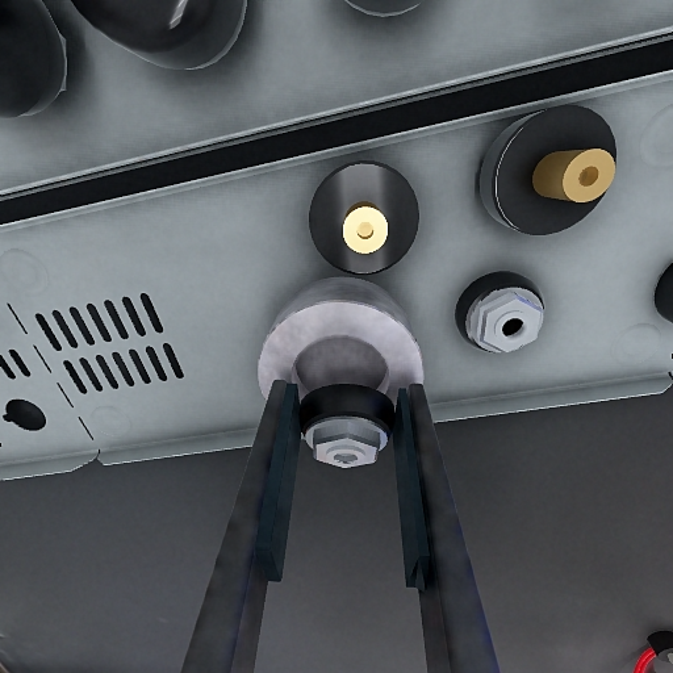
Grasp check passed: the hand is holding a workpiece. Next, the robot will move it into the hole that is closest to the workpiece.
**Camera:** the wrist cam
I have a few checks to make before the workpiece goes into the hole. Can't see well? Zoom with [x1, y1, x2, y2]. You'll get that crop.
[270, 280, 490, 500]
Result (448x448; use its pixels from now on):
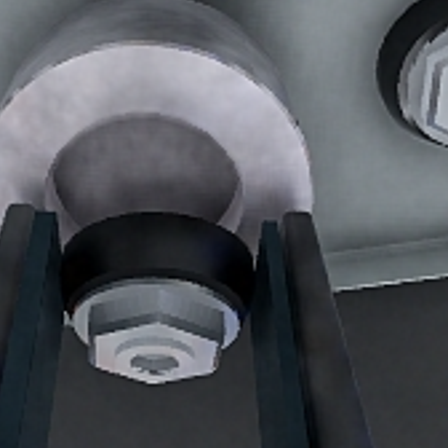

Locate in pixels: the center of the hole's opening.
(143, 203)

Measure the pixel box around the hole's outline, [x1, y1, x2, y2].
[44, 113, 242, 282]

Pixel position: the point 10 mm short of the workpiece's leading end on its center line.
(155, 330)

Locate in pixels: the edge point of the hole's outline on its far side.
(140, 283)

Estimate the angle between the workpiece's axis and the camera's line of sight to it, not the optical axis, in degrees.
59

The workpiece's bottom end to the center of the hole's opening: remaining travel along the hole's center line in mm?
8.7 mm

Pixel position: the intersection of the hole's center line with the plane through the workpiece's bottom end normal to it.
(141, 234)

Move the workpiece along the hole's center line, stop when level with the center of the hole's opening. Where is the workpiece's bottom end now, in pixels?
(157, 235)

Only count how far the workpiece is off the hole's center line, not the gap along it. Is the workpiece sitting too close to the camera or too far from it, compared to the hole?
Too far

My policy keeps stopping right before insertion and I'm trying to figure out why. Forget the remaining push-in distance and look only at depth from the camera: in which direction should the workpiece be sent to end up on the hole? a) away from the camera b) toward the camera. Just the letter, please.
b

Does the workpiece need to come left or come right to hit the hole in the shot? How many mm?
Left, 2.6 mm

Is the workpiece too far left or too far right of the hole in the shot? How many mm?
Right, 2.6 mm

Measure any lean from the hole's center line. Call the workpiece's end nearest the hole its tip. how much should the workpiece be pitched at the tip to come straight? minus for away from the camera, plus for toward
-21°

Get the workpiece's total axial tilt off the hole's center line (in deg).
21
